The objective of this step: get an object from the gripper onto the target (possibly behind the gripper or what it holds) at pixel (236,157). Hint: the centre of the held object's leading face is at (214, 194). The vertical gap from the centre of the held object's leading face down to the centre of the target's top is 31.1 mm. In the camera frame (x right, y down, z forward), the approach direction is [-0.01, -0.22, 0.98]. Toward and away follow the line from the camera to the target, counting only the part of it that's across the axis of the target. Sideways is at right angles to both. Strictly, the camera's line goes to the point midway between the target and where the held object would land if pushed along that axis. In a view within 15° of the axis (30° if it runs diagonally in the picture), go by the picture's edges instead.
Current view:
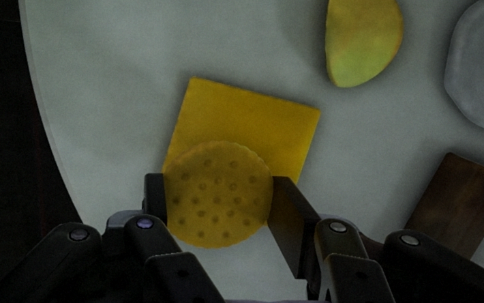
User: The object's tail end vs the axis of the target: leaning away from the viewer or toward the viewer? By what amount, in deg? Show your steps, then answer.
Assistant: If it were straight, the object would be seen about 26° from end-on
It's seen about 33° from end-on
Its tail end leans 33 - 26 = 7° away from the viewer, so its leading end points toward the viewer
=> 7 deg away
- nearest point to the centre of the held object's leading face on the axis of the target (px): (250, 183)
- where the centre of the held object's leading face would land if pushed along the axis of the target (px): (206, 166)
